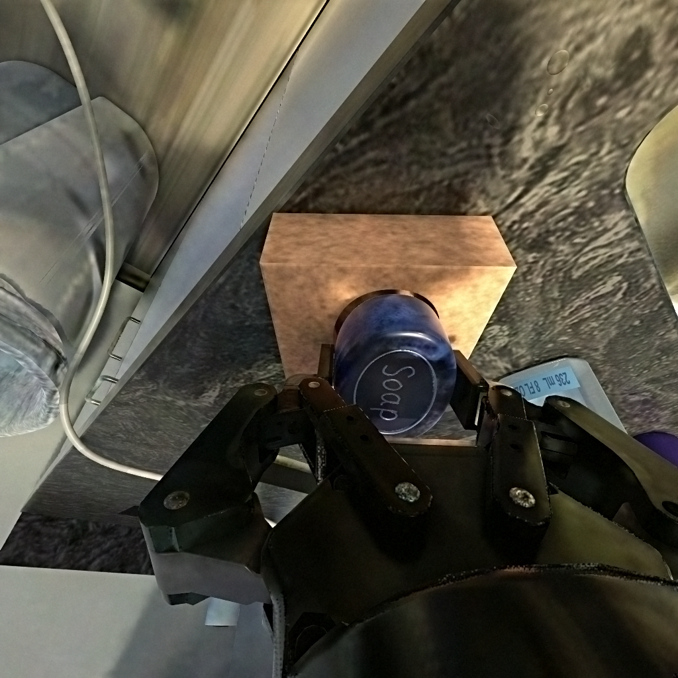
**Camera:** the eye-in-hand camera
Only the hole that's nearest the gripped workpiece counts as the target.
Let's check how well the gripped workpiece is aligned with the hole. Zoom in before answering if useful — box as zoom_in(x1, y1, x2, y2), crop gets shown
zoom_in(250, 220, 470, 440)
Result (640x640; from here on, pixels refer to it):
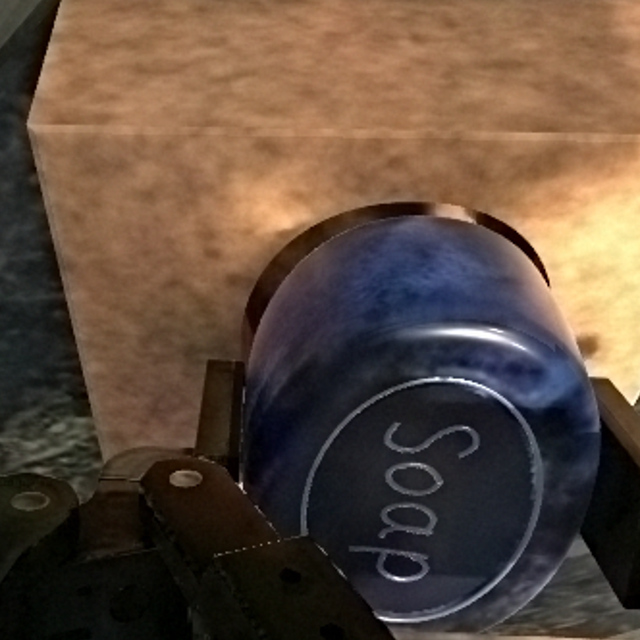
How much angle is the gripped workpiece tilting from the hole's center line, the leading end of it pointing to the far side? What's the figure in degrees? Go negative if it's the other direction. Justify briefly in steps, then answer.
Leading end at [397, 392]
20 mm back along its center line: [412, 471]
If it were straight, that would be at [406, 490]
The difference has a component of 15.2 px to the near side
At about 3.19 px/mm, that's 15.2 / 3.19 = 4.8 mm
Its rear end leans asin(4.8 / 20) = 14° that way, so its leading end points to the far side
So: 14
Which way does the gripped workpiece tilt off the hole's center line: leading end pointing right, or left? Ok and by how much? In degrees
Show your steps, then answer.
Leading end at [397, 392]
20 mm back along its center line: [412, 471]
If it were straight, that would be at [406, 490]
The difference has a component of 7.2 px right
At about 6.23 px/mm, that's 7.2 / 6.23 = 1.2 mm
Its rear end leans asin(1.2 / 20) = 3° that way, so its leading end points left
So: Left, 3 degrees
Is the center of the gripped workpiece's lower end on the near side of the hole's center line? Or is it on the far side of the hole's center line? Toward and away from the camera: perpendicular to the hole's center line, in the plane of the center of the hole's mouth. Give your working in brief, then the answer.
Leading end at [397, 392], hole at [390, 352]
Gap along the axis ≈ 13.5 mm
Pushed straight in, it lands at [392, 334]
Its miss has a component of 18.0 px to the near side
Scale that way ≈ 3.33 px/mm
Offset = 18.0 / 3.33 = 5.4 mm
So: Near side
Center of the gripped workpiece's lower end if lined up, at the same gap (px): [395, 410]
